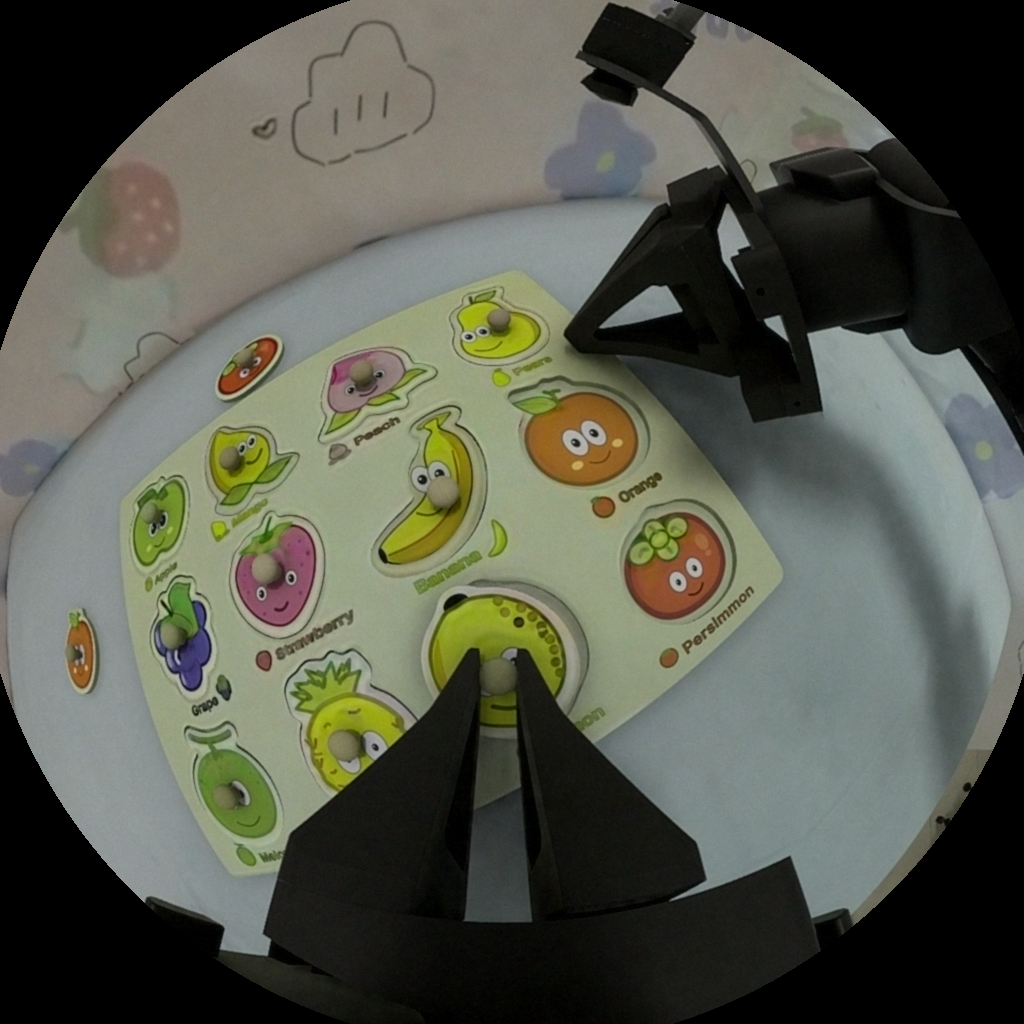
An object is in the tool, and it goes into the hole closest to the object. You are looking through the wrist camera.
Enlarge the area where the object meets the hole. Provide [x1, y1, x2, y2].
[350, 510, 630, 790]
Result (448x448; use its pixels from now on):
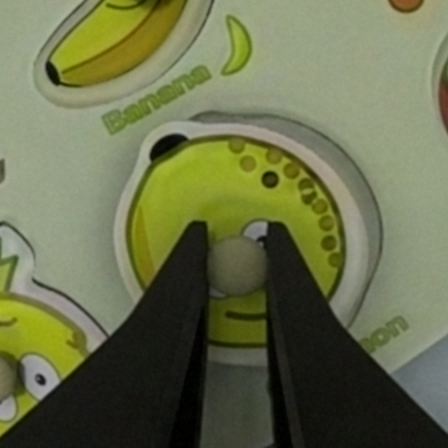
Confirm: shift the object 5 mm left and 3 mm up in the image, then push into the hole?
No. That move goes the wrong way. Tilt the object's back end 12° up in the image, pivoting on its leading end. Move the object 5 mm right and 3 mm up in the image. Then guide it straight in.
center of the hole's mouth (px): (263, 231)
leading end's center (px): (239, 247)
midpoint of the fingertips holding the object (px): (237, 242)
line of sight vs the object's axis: 15°
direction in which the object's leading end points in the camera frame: [-0.01, 0.14, 0.99]
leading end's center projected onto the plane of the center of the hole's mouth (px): (240, 245)
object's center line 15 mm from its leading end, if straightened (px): (237, 251)
